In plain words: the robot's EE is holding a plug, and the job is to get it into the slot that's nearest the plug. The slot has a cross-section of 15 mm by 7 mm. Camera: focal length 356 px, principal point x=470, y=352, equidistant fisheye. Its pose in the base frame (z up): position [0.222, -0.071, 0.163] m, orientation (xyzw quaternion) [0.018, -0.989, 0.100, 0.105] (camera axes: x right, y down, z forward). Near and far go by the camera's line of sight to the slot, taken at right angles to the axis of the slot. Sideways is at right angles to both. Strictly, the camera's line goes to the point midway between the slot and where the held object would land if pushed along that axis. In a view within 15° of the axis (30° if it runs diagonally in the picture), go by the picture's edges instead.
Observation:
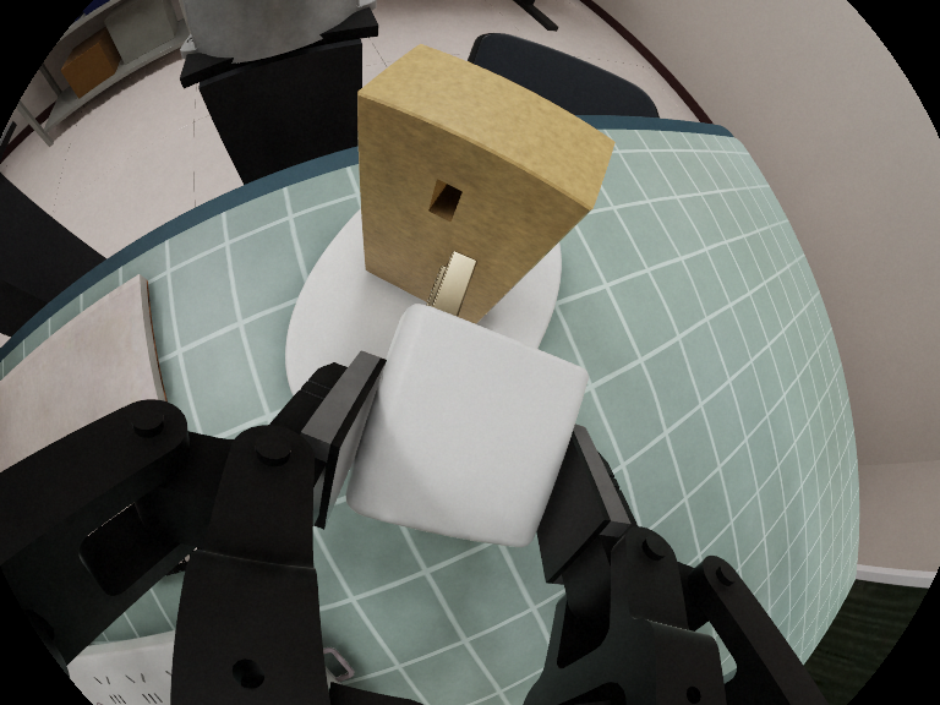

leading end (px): x=458, y=263
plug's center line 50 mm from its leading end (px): x=389, y=459
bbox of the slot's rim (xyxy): [428, 178, 462, 222]
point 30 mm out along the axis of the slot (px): x=385, y=295
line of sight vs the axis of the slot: 55°
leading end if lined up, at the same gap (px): x=420, y=238
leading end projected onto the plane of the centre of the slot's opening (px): x=479, y=225
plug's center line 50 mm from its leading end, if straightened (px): x=359, y=452
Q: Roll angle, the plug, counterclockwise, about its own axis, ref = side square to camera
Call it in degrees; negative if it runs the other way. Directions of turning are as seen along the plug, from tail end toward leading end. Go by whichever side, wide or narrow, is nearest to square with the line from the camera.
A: -8
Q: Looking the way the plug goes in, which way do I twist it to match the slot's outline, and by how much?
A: Counterclockwise, 6°
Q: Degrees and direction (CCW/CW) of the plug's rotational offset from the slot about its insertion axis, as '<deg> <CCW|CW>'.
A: 6 CW
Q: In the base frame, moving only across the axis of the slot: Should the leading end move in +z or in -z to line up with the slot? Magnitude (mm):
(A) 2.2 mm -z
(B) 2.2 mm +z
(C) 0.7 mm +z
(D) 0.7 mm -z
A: B
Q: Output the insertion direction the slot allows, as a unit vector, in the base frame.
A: [-0.41, -0.91, 0.00]
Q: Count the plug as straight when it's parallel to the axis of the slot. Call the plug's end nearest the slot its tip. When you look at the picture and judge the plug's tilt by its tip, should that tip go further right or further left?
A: The tip should go further right.
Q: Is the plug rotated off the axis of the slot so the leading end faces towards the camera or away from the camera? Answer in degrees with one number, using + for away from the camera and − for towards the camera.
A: -7
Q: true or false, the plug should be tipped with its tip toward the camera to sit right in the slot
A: false
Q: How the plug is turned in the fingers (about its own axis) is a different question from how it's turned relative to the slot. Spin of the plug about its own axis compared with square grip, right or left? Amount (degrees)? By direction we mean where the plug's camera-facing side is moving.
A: right, 7°
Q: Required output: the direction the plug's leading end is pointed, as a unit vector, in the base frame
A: [-0.28, -0.95, 0.13]
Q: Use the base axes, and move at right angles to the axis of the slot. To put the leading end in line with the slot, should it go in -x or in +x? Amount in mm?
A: +x, 9.9 mm
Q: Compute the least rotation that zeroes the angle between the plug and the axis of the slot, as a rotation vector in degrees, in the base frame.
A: [7, -3, -8]
